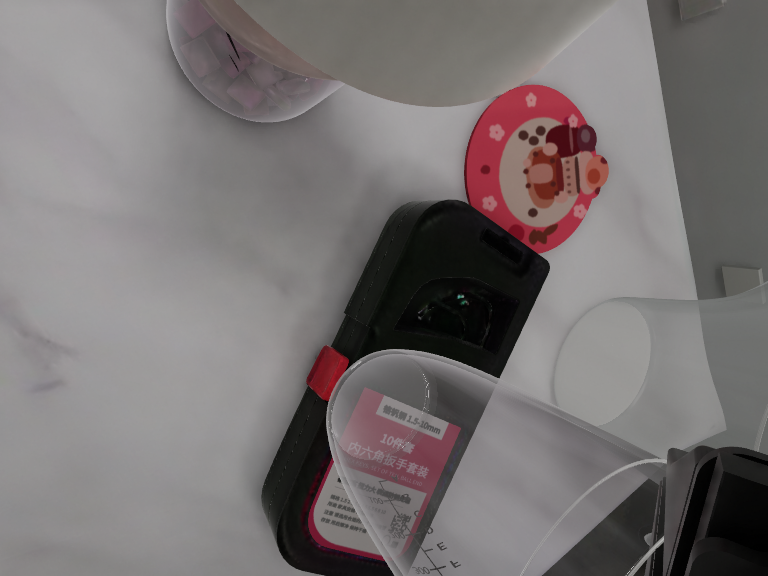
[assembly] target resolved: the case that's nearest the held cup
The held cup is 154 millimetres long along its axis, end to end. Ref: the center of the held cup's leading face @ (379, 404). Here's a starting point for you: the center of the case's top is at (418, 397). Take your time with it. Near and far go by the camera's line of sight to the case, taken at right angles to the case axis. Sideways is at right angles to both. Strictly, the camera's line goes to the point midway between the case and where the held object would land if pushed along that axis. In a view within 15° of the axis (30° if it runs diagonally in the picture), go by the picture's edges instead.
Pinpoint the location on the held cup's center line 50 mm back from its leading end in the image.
(433, 451)

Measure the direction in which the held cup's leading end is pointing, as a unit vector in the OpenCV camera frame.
[-0.47, -0.20, 0.86]

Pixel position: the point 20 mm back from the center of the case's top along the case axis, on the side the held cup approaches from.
(437, 411)

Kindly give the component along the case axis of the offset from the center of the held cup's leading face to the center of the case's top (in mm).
5.2 mm

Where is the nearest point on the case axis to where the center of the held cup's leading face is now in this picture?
(423, 401)

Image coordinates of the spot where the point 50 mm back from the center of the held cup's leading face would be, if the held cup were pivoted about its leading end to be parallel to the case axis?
(428, 446)

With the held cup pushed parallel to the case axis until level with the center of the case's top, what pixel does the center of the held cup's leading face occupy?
(375, 401)

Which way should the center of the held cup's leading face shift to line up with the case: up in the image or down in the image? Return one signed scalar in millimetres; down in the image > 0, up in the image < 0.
-15.7

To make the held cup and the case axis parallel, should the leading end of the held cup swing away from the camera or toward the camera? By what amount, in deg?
away, 4°

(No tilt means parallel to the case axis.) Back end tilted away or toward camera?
away

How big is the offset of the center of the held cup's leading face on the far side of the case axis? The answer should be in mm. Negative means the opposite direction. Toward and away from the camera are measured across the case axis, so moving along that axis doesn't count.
-21.3

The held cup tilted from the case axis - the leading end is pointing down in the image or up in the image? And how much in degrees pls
up, 1°
